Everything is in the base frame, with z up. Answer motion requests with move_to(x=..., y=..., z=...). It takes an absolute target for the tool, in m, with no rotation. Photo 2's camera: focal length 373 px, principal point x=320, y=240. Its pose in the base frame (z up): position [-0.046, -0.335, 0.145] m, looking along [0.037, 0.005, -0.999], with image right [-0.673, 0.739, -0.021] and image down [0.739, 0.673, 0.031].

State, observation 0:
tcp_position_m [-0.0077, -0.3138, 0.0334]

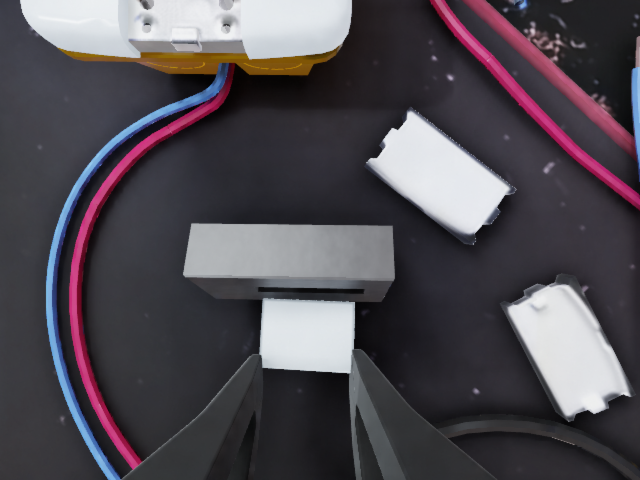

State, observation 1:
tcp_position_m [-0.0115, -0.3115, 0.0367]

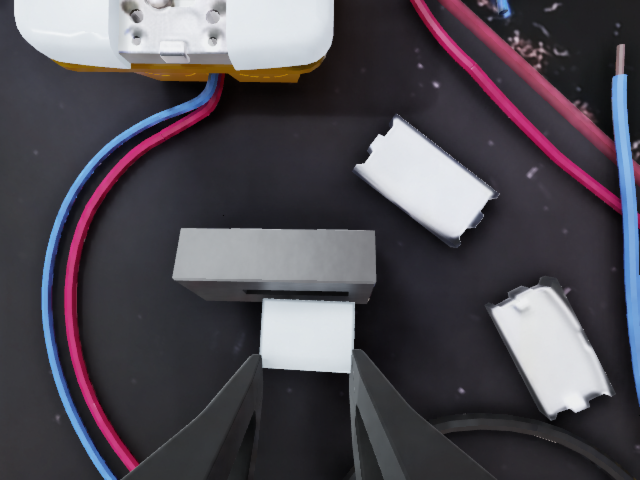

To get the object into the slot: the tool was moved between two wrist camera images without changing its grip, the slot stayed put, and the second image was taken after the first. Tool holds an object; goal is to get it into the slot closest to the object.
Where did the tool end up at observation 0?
[-0.0077, -0.3138, 0.0334]
